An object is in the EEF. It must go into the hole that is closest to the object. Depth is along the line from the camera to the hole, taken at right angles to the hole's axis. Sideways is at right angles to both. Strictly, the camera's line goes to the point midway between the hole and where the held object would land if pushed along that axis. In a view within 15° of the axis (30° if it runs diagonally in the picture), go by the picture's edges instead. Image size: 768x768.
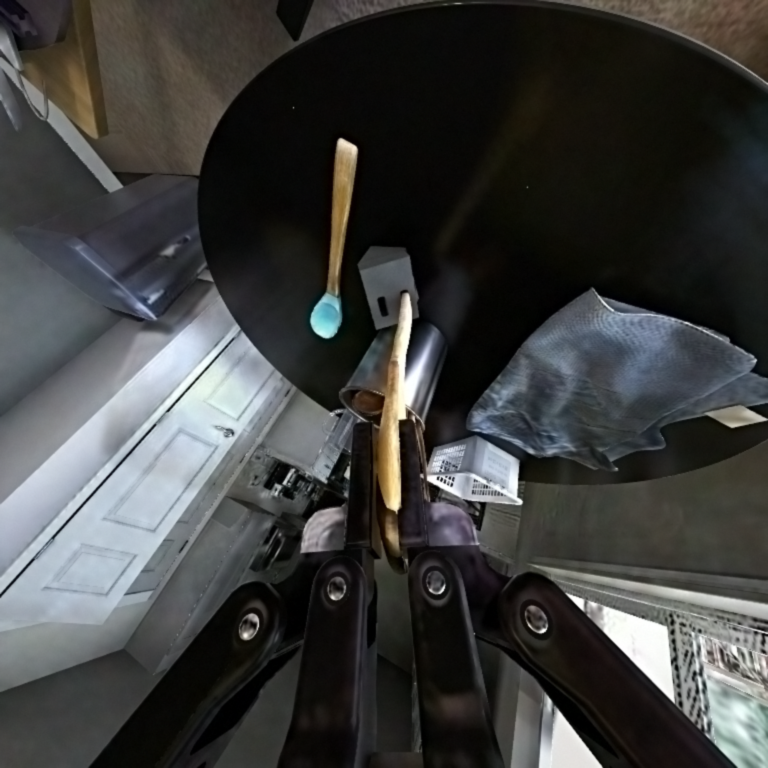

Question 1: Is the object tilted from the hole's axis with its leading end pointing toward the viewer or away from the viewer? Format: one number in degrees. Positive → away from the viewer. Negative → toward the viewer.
14

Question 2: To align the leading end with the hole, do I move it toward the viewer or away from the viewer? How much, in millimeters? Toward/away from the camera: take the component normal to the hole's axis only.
0.0 mm

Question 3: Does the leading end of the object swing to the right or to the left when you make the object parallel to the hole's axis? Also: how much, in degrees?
left, 8°

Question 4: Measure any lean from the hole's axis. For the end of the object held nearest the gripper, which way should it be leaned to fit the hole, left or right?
right

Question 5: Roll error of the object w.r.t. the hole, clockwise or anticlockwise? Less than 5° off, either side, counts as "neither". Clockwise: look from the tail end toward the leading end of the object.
neither
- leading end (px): (406, 302)
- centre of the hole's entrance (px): (405, 300)
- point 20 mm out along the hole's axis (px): (409, 305)

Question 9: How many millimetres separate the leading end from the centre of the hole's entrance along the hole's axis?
Hard to tell from this far: about 0 to 27 mm. A closer look would settle it.
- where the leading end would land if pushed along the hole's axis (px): (405, 300)
